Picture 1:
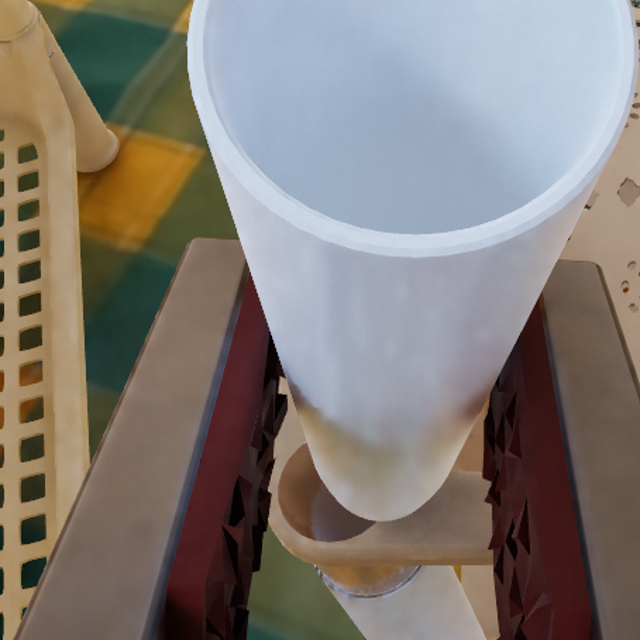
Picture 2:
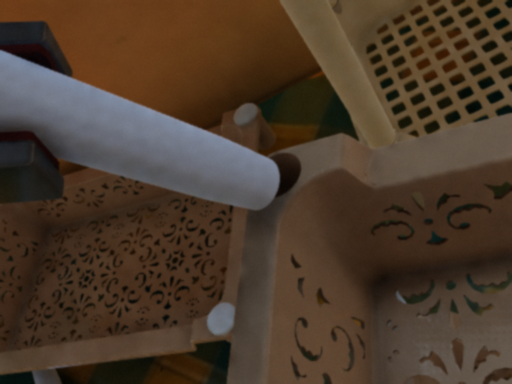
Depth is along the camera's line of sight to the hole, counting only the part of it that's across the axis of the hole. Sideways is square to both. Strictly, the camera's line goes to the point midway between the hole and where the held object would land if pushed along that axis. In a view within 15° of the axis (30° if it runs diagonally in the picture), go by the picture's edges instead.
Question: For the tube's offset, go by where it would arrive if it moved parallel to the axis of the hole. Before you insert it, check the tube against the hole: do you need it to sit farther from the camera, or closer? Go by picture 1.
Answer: Farther

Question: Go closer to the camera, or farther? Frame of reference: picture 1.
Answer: Farther.

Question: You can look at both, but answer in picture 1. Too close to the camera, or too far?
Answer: Too close.

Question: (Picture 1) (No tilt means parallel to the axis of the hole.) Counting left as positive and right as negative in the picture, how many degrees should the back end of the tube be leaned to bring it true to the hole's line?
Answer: 3°

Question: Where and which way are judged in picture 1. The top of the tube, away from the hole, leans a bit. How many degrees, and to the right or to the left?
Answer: 3° to the right

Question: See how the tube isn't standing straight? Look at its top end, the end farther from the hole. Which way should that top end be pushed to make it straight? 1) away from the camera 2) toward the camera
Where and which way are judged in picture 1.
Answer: 1

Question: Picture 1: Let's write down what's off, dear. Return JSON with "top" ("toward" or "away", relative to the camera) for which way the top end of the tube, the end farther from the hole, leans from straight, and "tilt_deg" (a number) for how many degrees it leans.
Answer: {"top": "toward", "tilt_deg": 22}

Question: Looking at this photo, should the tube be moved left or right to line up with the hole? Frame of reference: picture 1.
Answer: It should be moved left.

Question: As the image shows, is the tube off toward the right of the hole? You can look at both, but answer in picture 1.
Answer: Yes

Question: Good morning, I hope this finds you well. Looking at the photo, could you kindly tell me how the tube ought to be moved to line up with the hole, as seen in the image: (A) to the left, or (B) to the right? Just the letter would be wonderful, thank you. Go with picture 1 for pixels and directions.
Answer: A
